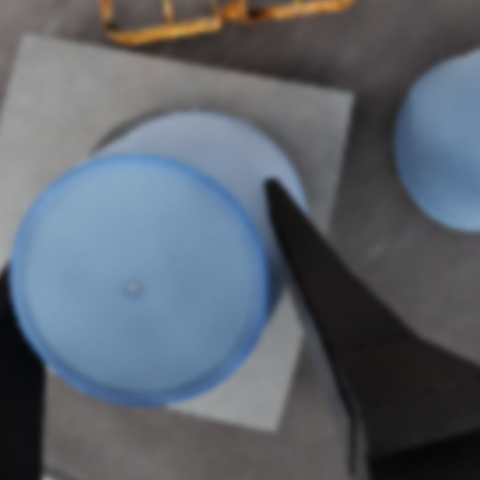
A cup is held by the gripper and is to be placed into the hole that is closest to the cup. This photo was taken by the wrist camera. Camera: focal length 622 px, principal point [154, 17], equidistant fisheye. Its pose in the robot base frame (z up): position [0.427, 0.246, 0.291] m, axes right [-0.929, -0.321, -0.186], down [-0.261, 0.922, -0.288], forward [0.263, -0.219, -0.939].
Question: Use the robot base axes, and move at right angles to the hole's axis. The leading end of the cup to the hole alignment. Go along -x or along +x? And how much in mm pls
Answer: +x, 8.6 mm
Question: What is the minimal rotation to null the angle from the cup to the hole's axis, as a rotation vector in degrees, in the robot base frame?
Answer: [5, 2, 0]
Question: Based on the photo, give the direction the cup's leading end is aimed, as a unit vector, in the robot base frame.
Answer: [0.04, -0.09, -1.00]
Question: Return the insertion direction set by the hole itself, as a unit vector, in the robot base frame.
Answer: [0.00, 0.00, -1.00]
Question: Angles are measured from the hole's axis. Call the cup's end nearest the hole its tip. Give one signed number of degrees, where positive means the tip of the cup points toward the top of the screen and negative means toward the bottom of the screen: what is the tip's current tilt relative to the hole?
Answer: 5
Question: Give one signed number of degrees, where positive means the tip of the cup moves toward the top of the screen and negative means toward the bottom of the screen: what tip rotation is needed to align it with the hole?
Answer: -5
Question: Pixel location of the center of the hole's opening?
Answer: [175, 215]
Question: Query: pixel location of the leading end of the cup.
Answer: [194, 222]
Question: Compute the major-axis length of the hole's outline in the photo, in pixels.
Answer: 216 px
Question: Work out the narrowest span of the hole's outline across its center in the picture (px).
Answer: 214 px
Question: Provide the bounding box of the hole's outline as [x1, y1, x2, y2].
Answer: [70, 107, 286, 322]
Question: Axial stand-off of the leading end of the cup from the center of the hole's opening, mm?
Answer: Hard to tell from nearly end-on: about 0 to 19 mm. A look from the side would help.
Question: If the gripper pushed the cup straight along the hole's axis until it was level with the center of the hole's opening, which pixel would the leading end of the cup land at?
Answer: [196, 221]
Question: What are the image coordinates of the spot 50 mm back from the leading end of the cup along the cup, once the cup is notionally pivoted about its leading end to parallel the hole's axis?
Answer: [173, 227]
